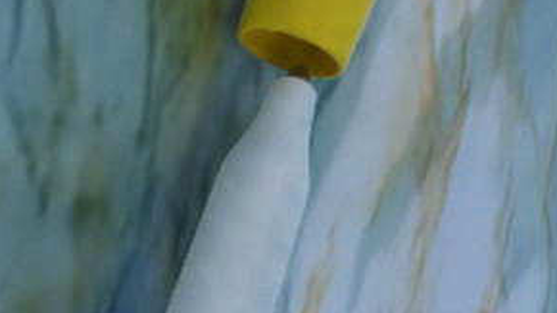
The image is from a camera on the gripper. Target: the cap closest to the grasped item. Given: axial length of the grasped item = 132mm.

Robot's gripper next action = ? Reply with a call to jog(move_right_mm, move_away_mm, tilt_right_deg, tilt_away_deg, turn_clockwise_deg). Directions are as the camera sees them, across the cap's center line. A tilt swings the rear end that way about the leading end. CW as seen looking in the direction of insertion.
jog(-1.5, -0.3, -1, 11, 0)

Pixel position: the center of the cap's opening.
[289, 53]

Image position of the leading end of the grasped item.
[302, 66]

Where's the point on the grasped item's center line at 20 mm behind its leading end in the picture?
[239, 256]

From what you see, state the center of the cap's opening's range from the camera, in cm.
13.7 cm

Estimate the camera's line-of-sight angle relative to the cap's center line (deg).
70.7°

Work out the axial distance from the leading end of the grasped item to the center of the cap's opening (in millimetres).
1 mm

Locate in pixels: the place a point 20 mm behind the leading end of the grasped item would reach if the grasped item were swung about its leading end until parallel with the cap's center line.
[229, 266]

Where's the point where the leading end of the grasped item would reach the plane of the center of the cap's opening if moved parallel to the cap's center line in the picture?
[305, 60]

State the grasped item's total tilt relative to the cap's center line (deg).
11.5°
